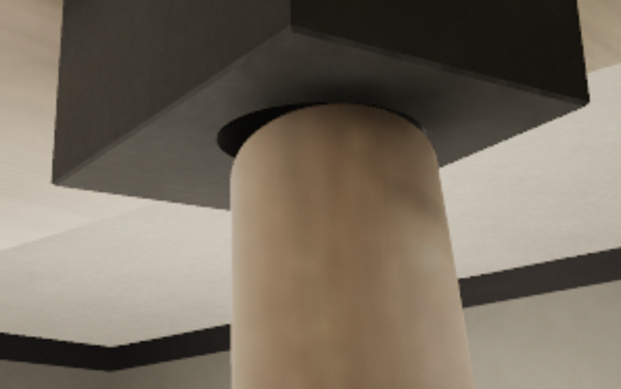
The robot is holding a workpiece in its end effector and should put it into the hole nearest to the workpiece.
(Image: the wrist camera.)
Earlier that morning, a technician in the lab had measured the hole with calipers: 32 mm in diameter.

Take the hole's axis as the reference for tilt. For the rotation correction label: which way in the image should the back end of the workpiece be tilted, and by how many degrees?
Left, 3°
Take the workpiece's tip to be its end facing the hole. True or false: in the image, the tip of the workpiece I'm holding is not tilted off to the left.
False
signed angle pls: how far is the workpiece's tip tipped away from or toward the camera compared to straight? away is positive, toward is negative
+23°
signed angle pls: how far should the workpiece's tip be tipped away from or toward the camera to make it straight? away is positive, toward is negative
-23°
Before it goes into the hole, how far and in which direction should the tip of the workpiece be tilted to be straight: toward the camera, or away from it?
23° toward the camera
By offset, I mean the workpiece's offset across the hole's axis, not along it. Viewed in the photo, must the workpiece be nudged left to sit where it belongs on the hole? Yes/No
Yes
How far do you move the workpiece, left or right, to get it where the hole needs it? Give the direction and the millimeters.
1.8 mm left
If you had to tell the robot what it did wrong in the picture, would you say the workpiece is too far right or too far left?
I'd say it's too far right.
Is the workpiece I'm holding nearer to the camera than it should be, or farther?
It's nearer than it should be.
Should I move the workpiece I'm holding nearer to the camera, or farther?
I should move it farther.
